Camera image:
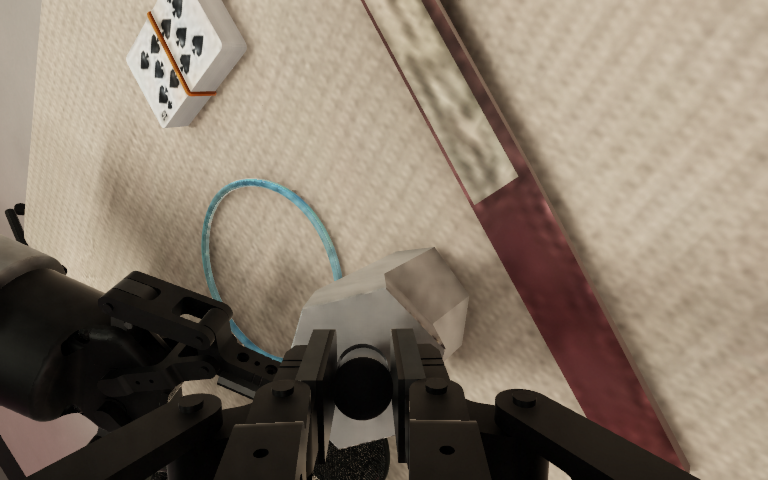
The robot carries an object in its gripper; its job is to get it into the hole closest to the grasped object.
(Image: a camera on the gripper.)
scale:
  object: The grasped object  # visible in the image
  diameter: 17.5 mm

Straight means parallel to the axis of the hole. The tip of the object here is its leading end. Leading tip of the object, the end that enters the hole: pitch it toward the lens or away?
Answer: Toward the lens

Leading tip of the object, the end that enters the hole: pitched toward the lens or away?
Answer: Away

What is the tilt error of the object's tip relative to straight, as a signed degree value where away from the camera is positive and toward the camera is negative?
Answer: +10°
